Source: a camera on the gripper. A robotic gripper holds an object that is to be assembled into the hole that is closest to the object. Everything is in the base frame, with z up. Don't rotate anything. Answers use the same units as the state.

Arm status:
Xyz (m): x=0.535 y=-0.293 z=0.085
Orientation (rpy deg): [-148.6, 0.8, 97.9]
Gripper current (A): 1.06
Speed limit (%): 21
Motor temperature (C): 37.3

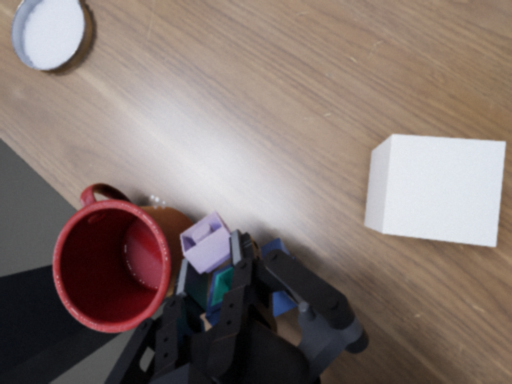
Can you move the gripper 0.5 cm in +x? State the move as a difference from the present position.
x=0.005 y=0.000 z=0.000
